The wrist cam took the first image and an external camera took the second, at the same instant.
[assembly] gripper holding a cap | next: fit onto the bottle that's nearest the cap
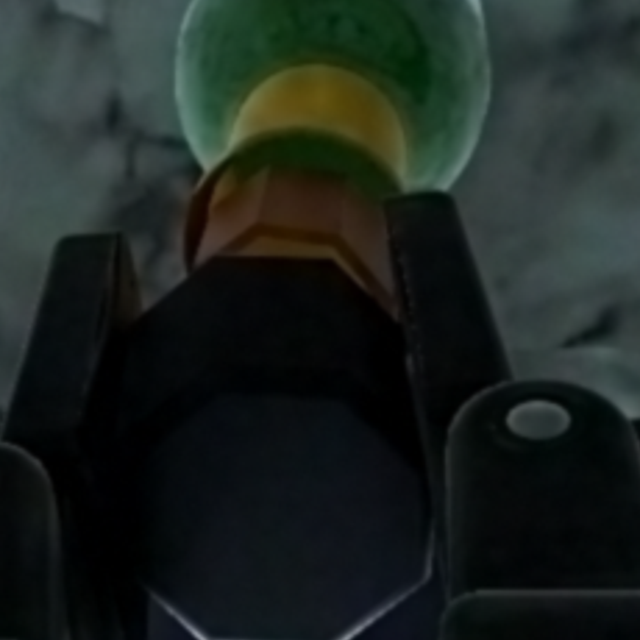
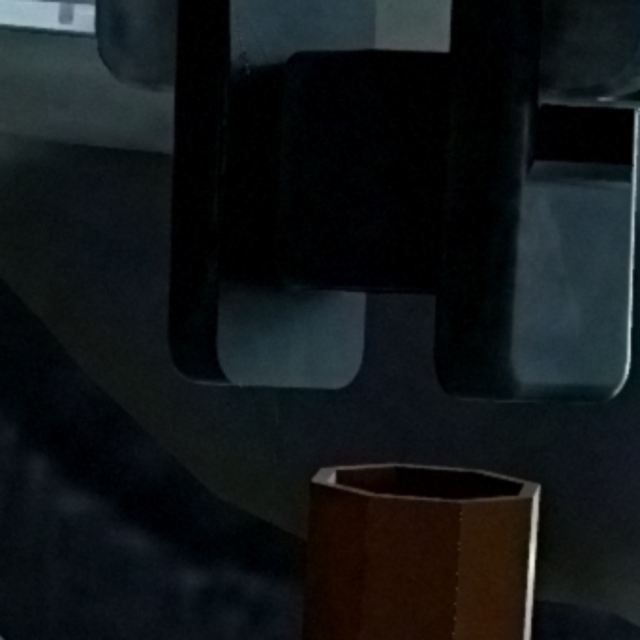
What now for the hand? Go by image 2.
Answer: Tilt the cap's rear end 7° toward the camera, pivoting on its leading end. Shift the cap 1.9 mm right and 2.6 mm away from the camera. Then guide it straight on.
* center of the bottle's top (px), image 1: [288, 322]
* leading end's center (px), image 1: [268, 373]
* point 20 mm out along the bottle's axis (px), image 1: [271, 418]
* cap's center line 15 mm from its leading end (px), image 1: [271, 472]
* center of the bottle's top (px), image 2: [425, 482]
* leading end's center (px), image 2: [416, 293]
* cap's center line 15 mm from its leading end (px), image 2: [423, 129]
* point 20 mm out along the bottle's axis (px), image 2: [439, 268]
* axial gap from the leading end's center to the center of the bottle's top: 17.8 mm
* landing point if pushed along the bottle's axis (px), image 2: [404, 485]
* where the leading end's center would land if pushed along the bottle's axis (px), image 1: [283, 292]
